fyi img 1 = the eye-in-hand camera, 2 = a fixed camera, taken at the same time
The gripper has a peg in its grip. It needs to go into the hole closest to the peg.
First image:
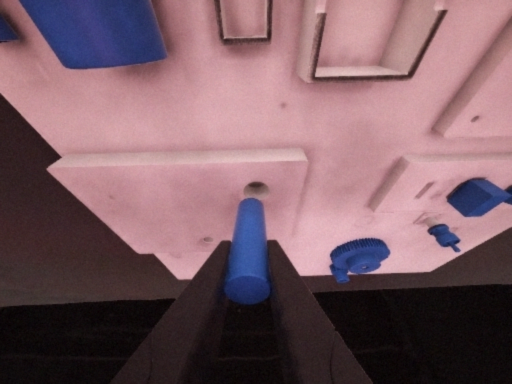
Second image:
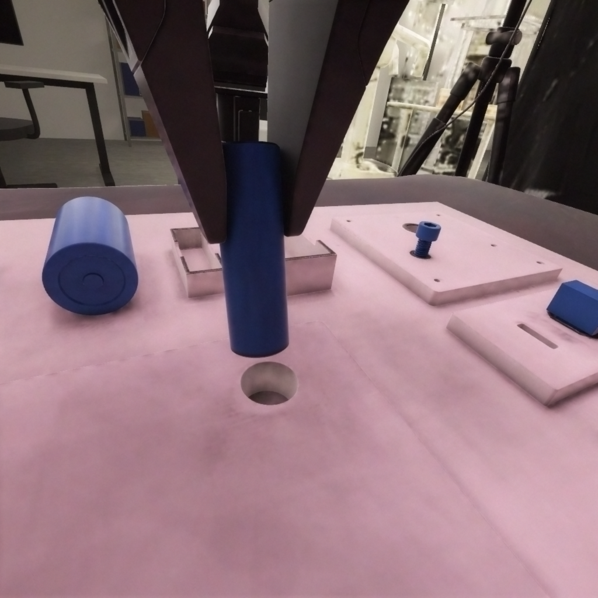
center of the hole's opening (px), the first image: (256, 191)
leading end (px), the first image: (250, 209)
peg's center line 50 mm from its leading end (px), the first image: (247, 290)
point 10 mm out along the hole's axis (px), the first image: (256, 202)
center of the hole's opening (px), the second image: (269, 381)
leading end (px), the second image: (260, 345)
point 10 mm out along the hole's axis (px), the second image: (271, 356)
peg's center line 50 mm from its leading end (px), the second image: (244, 146)
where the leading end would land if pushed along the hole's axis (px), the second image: (258, 384)
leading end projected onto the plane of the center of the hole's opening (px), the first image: (250, 191)

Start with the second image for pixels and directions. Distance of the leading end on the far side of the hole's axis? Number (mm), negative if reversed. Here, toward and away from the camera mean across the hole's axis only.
-1.2

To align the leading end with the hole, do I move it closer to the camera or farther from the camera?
farther

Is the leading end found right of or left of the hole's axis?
left

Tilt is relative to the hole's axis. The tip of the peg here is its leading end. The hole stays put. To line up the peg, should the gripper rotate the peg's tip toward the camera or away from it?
Rotate the tip 16° away from the camera.

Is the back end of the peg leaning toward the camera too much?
No
